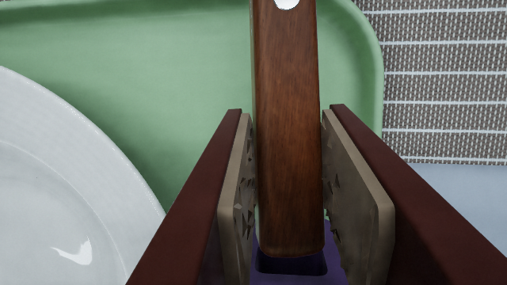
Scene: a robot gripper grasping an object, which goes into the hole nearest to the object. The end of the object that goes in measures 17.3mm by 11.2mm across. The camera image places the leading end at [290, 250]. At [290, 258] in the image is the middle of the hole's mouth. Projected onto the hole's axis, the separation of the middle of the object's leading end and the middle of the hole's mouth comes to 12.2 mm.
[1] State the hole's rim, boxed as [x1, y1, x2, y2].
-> [251, 243, 328, 276]

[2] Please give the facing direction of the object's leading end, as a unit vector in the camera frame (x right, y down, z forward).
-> [0.05, 0.99, 0.14]

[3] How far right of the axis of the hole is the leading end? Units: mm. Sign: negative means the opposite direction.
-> 0.0

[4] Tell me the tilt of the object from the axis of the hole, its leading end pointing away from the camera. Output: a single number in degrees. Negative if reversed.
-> -2

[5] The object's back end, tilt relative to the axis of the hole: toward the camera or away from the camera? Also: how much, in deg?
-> Away, 2°

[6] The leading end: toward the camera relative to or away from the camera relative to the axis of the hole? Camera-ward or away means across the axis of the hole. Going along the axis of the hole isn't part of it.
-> Toward

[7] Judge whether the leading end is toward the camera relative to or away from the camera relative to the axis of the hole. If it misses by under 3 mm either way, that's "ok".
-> Toward

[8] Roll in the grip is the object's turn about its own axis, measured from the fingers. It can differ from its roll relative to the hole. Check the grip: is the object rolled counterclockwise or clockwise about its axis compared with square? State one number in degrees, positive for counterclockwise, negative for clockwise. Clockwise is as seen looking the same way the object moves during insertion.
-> 8

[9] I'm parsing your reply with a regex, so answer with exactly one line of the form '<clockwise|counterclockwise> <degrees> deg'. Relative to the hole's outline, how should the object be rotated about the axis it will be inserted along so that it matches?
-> clockwise 13 deg

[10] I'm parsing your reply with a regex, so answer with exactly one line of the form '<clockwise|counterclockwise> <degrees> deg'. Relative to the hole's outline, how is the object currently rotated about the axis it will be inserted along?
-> counterclockwise 13 deg

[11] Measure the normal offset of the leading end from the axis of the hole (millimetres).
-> 15.7 mm
